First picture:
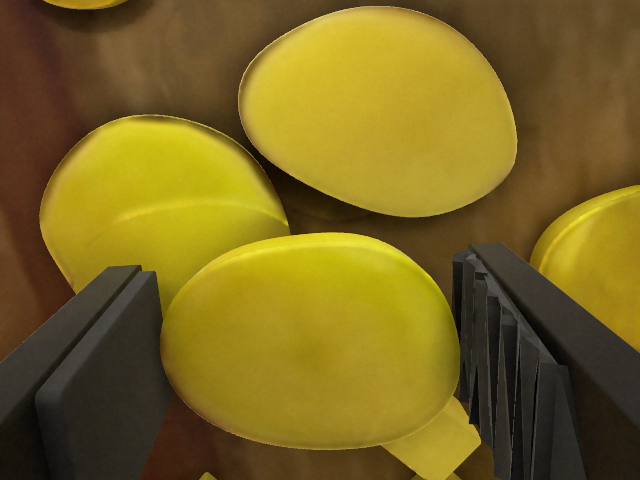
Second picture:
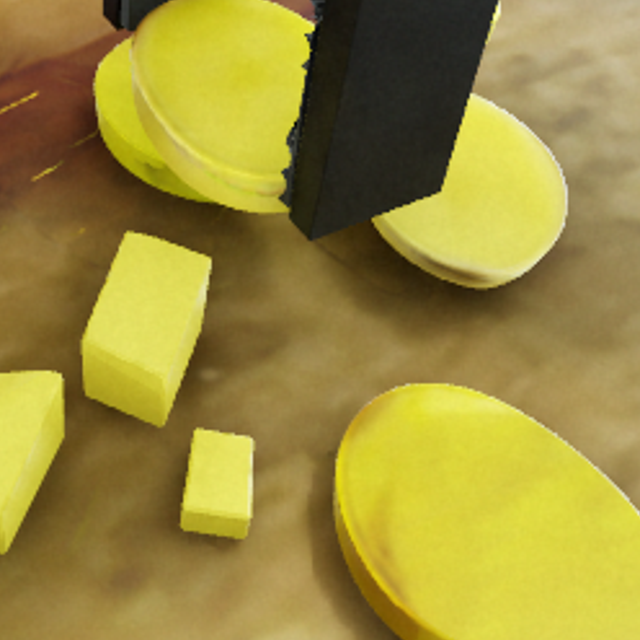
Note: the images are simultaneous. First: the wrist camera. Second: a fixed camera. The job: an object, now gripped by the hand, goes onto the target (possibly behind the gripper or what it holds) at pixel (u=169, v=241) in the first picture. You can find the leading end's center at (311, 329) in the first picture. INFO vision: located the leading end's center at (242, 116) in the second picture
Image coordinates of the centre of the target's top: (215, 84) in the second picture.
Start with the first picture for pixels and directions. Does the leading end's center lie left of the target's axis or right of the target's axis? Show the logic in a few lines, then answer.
Leading end at (311, 329), target at (169, 241)
Gap along the axis ≈ 20.0 mm
Pushed straight on, it lands at (308, 294)
Its miss has a component of 148.7 px right
Scale that way ≈ 4.33 px/mm
Offset = 148.7 / 4.33 = 34.3 mm
Final answer: right
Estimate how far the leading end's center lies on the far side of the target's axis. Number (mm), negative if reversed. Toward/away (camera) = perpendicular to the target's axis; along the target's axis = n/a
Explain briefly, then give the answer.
The first picture: leading end at (311, 329), target at (169, 241)
The second picture: leading end at (242, 116), target at (215, 84)
Let g be the gap along the axis, d the offset away from the first picture's camera, and s the offset to the right in the first picture
s ≈ 34.3 mm
In the first picture it looks -1.5 mm out along the axis: 0.34 g + 0.88 d - 0.34 s = -1.5
In the second picture it looks -5.6 mm out along the axis: 0.78 g - 0.17 d - 0.6 s = -5.6
Solving: g = 20.0 mm, d = 3.8 mm
Final answer: 3.8
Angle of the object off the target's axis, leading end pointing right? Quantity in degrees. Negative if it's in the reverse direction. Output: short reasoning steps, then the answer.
Leading end at (311, 329)
10 mm back along its center line: (311, 352)
If it were straight, that would be at (312, 352)
The difference has a component of 0.6 px left
At about 5.26 px/mm, that's 0.6 / 5.26 = 0.1 mm
Its rear end leans asin(0.1 / 10) = 1° that way, so its leading end points right
Final answer: 1
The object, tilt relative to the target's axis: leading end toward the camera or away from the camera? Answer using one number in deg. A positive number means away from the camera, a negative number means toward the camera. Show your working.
If it were straight, the object would be seen about 25° from end-on
It's seen about 25° from end-on
Its rear end leans 25 - 25 = 0°
Final answer: 0
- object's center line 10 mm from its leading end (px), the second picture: (247, 76)
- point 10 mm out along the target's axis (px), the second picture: (219, 49)
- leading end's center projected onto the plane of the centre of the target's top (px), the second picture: (232, 191)
